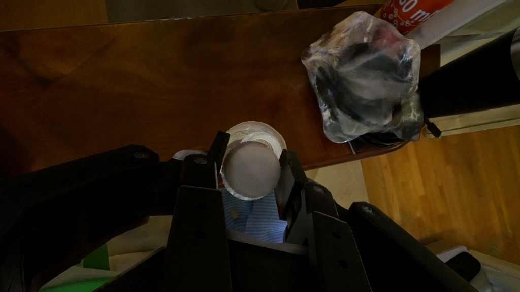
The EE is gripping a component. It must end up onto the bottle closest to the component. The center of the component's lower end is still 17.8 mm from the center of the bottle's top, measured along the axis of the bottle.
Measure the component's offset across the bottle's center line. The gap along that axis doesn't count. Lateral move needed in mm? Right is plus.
11.7 mm
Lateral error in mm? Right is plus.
-11.7 mm
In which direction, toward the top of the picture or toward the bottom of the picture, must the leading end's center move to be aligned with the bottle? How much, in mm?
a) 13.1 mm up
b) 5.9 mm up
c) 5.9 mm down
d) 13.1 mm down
a
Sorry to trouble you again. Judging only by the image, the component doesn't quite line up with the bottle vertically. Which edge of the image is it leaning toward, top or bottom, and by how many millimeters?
Bottom, 13.1 mm
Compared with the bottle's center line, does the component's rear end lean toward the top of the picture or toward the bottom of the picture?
up
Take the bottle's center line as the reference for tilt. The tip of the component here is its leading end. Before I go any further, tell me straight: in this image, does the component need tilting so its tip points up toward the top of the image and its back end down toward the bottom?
Yes
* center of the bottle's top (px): [263, 152]
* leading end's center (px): [248, 173]
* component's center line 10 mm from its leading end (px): [251, 170]
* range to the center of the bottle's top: 14.7 cm
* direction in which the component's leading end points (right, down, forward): [-0.19, 0.28, 0.94]
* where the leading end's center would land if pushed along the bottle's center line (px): [245, 172]
